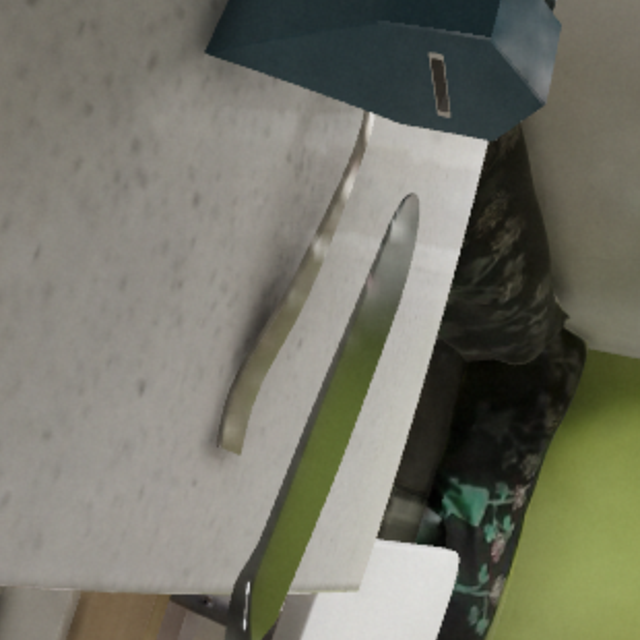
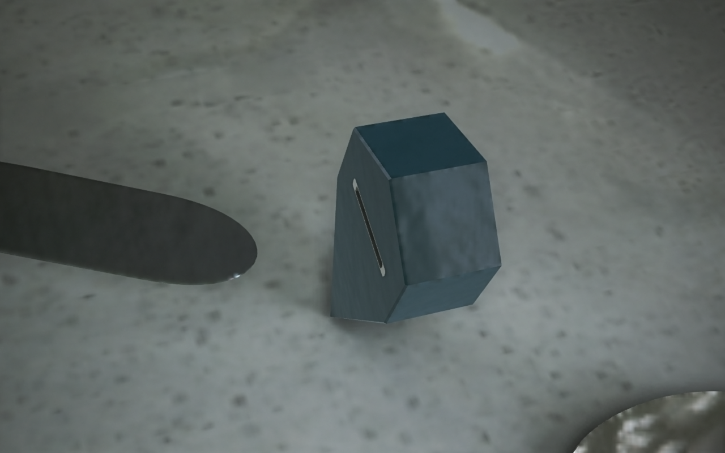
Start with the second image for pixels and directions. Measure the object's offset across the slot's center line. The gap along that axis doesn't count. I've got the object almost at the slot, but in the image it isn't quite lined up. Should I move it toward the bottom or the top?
top
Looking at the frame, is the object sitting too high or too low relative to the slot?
Too low
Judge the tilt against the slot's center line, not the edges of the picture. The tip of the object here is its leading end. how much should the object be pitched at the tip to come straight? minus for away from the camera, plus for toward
-8°
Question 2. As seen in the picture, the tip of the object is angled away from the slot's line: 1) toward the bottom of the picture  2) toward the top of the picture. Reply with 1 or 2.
1
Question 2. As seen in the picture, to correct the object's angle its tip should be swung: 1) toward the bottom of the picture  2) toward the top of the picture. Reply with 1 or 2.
2
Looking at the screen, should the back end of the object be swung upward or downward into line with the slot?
downward
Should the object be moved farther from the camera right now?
Yes
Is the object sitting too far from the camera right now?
No
